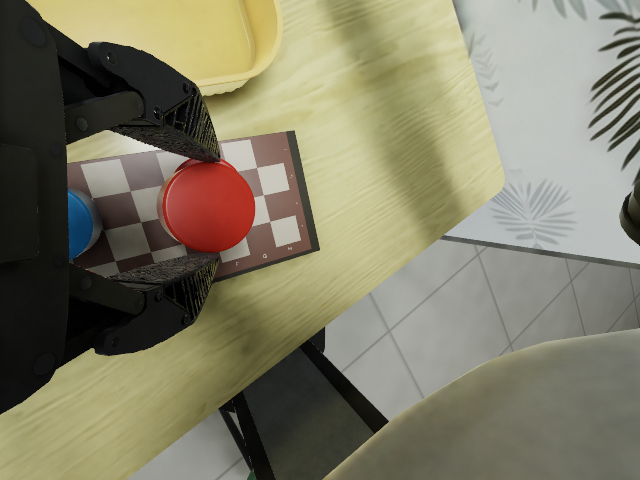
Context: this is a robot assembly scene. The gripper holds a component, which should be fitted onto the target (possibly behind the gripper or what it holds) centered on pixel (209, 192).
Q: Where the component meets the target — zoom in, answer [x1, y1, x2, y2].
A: [120, 100, 280, 260]
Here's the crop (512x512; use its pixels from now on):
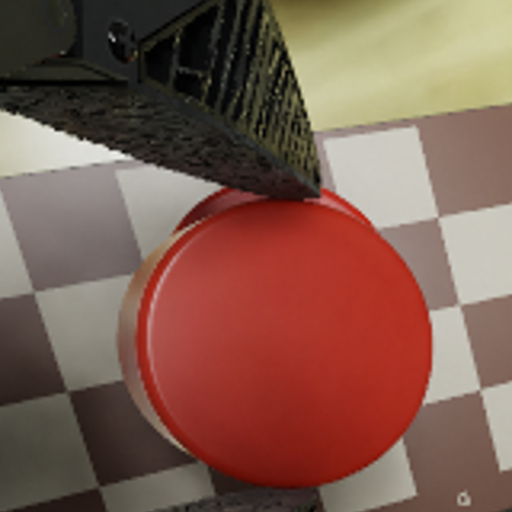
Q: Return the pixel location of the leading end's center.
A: (254, 343)
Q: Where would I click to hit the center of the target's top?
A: (285, 294)
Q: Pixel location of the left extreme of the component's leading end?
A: (116, 345)
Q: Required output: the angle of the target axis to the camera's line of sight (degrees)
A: 6 degrees
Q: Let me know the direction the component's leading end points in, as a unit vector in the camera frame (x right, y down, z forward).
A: [-0.54, -0.10, 0.84]
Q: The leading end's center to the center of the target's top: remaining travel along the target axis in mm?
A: Hard to tell from nearly end-on: probably 0 to 25 mm. A side view would help.
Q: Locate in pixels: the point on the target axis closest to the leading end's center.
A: (294, 293)
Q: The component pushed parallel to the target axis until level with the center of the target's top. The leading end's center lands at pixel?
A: (248, 341)
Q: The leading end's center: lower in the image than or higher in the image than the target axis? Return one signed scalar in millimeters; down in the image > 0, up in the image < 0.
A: 10.8
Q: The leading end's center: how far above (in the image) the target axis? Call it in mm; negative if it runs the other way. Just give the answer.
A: -10.8
